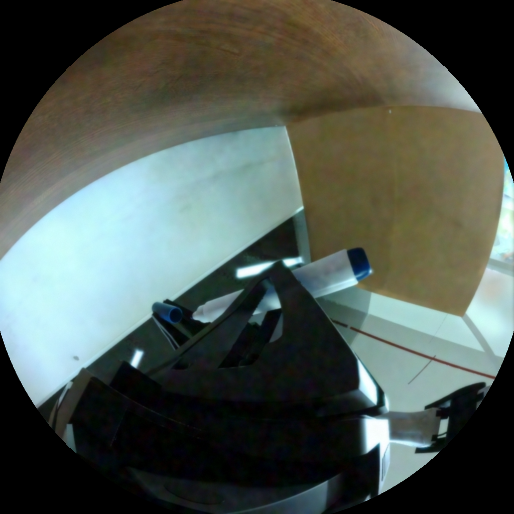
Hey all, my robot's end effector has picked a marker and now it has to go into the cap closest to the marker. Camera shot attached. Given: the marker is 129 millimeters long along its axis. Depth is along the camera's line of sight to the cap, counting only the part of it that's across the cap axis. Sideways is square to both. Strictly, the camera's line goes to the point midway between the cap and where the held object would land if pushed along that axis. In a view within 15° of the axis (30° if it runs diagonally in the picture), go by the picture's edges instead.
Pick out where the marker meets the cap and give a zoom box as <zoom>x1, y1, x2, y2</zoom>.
<zoom>150, 270, 250, 370</zoom>
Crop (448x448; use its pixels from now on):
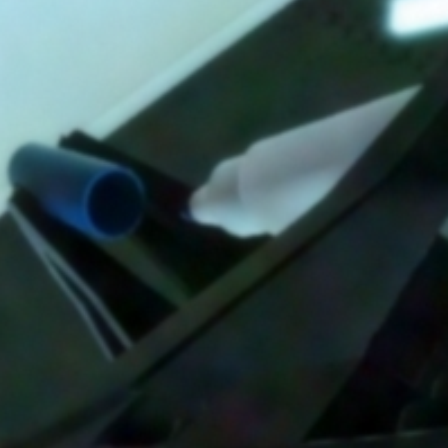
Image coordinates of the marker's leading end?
[184, 211]
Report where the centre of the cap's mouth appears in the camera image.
[114, 203]
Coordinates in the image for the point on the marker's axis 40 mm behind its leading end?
[330, 173]
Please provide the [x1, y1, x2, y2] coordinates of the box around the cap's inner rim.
[86, 171, 142, 235]
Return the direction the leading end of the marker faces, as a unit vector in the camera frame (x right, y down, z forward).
[-0.78, 0.36, 0.51]
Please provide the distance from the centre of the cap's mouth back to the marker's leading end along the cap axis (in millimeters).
23.7 mm
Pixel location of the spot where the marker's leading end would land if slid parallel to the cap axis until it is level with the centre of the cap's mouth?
[115, 188]
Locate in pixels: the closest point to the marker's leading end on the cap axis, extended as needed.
[183, 228]
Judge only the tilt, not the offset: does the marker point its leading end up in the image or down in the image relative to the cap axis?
Down
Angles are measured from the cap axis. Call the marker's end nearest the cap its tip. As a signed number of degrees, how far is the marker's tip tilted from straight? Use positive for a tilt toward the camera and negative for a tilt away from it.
-9°
